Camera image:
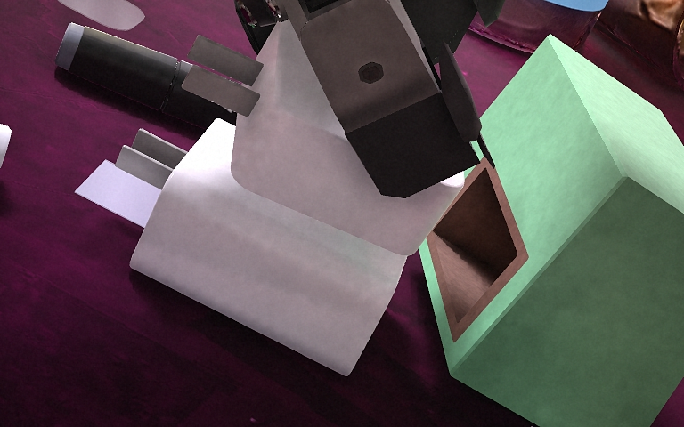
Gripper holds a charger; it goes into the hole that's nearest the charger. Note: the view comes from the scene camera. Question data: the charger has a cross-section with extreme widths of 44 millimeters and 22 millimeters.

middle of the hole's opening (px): [472, 241]
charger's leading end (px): [437, 171]
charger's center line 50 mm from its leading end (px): [243, 85]
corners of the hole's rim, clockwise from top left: [485, 166], [518, 254], [457, 324], [432, 230]
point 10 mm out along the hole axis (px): [440, 222]
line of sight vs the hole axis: 65°
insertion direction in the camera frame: [0.81, 0.48, 0.34]
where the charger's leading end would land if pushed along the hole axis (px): [516, 221]
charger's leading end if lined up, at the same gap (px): [395, 195]

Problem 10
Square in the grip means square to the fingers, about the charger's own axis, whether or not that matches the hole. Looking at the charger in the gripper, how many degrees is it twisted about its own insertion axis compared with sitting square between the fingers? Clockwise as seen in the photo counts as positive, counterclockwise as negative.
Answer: 11°

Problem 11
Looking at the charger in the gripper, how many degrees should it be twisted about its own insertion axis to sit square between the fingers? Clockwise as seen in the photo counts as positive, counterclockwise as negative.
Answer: -11°

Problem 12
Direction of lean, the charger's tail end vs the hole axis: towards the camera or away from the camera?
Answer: away

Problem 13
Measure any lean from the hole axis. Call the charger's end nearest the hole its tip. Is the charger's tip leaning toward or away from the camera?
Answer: It's leaning toward the camera.

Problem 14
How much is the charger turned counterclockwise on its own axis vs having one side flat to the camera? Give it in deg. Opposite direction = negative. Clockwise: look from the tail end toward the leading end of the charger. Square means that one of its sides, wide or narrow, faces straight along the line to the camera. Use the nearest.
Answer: -31

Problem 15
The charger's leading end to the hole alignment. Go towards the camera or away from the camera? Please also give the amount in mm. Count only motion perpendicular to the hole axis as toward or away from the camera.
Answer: away, 15 mm

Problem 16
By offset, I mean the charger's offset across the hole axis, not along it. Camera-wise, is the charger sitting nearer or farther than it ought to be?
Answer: nearer

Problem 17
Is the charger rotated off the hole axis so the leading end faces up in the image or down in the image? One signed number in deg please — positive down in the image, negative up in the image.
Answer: -8

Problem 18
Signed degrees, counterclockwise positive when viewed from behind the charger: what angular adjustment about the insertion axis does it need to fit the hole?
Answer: +10

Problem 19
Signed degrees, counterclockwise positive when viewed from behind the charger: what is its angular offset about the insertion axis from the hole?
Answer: -10
